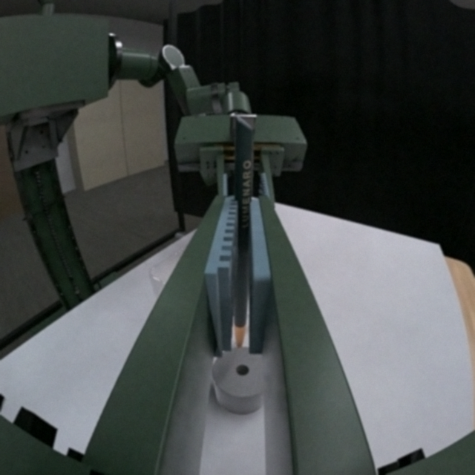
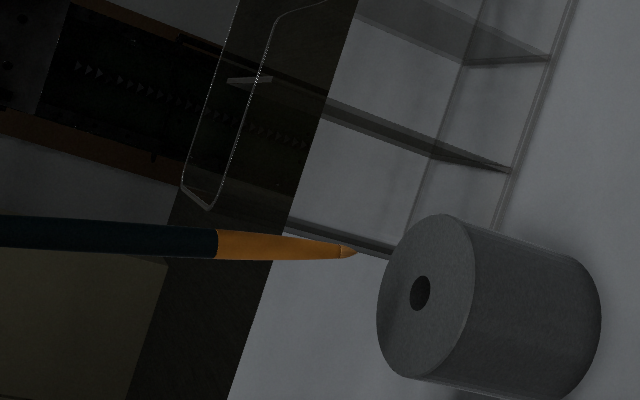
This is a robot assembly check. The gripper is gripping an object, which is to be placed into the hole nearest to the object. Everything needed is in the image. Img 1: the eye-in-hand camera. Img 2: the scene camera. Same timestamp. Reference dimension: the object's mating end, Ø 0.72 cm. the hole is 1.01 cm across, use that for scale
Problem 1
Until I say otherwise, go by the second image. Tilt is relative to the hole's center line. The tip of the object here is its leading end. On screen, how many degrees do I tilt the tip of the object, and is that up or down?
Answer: 11°, down

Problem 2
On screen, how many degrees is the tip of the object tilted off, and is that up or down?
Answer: 11°, up

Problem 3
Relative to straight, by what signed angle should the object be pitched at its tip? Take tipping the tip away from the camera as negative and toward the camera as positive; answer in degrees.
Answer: +6°

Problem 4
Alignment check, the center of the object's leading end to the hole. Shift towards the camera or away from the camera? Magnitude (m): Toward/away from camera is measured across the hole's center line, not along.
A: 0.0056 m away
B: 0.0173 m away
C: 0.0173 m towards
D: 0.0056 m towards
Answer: D

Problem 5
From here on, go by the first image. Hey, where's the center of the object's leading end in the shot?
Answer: (239, 348)

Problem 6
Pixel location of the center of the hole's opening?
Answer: (242, 370)

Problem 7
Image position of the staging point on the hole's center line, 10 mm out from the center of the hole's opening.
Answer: (242, 363)

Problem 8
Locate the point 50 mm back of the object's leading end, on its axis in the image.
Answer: (240, 315)

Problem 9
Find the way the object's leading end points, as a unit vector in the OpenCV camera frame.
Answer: [0.00, 0.75, 0.66]

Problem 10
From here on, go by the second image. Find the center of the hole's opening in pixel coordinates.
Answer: (419, 293)

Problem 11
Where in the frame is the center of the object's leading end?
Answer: (357, 252)

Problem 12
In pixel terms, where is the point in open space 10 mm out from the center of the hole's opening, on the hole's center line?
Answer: (389, 284)

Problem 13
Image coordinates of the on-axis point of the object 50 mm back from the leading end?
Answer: (182, 241)

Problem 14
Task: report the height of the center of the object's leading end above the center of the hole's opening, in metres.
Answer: 0.0192 m

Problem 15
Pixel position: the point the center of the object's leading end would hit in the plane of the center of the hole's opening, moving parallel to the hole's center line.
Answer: (415, 269)

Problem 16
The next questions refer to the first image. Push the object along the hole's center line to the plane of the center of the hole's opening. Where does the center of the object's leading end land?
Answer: (239, 361)

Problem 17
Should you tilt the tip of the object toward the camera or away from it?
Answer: toward

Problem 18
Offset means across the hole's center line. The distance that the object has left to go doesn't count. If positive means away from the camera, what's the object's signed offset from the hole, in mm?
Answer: +7.8 mm
